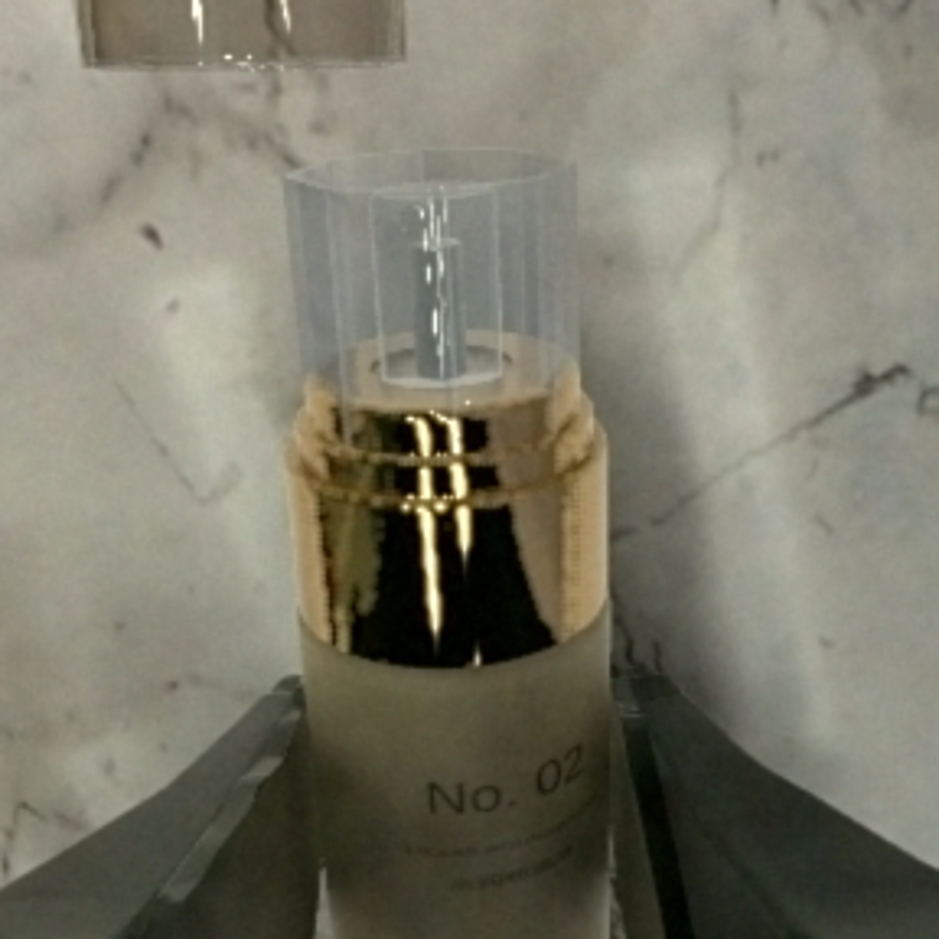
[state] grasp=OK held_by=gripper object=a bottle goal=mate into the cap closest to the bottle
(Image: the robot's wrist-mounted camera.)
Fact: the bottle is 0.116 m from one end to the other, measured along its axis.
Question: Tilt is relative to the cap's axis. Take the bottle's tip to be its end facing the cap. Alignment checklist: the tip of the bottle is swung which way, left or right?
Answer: left
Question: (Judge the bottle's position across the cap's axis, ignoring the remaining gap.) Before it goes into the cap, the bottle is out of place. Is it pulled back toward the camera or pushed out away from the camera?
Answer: Pulled back
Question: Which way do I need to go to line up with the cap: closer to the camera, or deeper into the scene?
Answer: Deeper into the scene.
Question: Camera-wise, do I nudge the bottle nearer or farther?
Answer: farther
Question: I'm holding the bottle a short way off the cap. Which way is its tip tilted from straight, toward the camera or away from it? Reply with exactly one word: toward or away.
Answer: toward
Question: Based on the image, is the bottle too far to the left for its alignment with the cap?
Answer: No
